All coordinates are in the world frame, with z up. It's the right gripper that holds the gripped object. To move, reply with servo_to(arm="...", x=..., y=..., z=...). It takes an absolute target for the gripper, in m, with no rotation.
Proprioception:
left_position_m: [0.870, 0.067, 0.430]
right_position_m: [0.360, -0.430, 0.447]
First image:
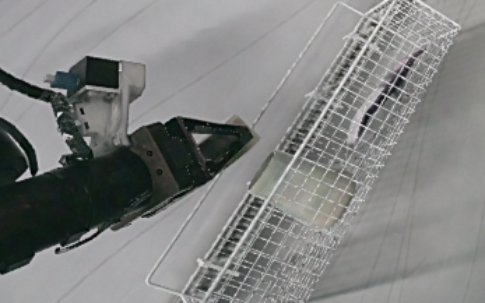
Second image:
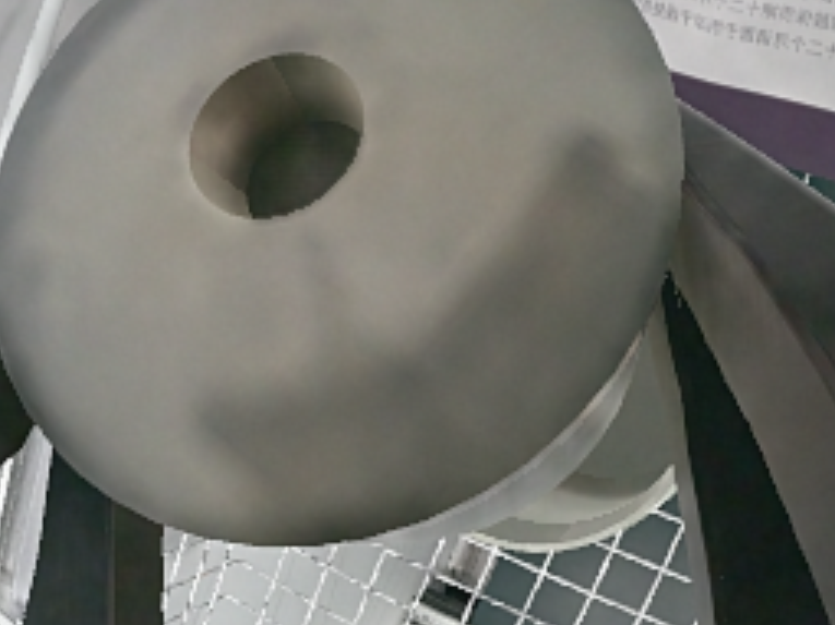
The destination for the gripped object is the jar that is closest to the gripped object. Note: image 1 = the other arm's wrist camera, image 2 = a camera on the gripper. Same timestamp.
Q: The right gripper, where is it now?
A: [0.360, -0.430, 0.447]
